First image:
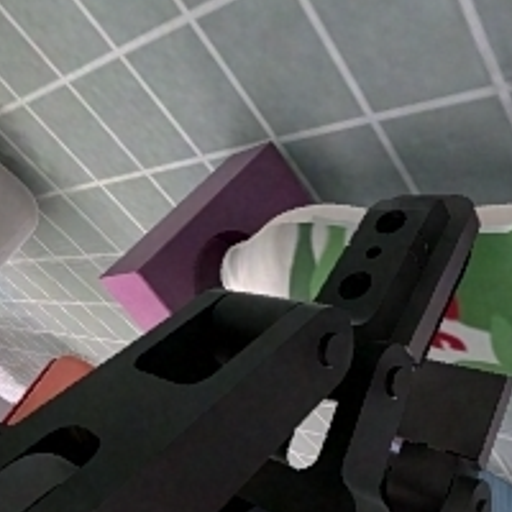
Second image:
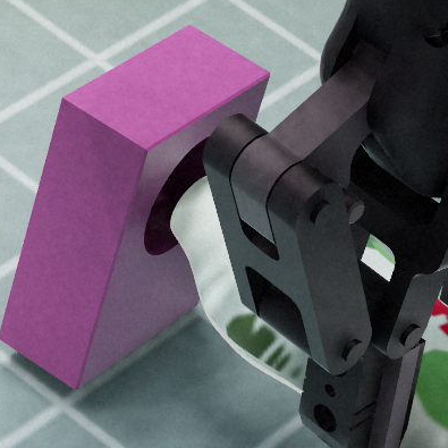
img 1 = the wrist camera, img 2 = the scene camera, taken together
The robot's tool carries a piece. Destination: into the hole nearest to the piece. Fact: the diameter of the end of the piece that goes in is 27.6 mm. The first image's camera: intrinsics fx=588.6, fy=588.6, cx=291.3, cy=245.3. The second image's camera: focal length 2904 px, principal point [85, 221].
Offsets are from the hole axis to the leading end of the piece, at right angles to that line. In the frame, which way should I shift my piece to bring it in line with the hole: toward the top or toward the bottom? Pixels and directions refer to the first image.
bottom

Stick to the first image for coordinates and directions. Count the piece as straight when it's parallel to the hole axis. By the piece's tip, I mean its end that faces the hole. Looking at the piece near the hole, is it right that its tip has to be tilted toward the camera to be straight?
No

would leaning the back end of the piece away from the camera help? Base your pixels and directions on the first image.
no

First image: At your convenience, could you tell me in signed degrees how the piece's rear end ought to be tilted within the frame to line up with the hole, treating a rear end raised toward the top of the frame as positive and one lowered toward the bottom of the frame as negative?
+8°

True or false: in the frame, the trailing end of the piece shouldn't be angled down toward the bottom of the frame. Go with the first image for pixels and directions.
True
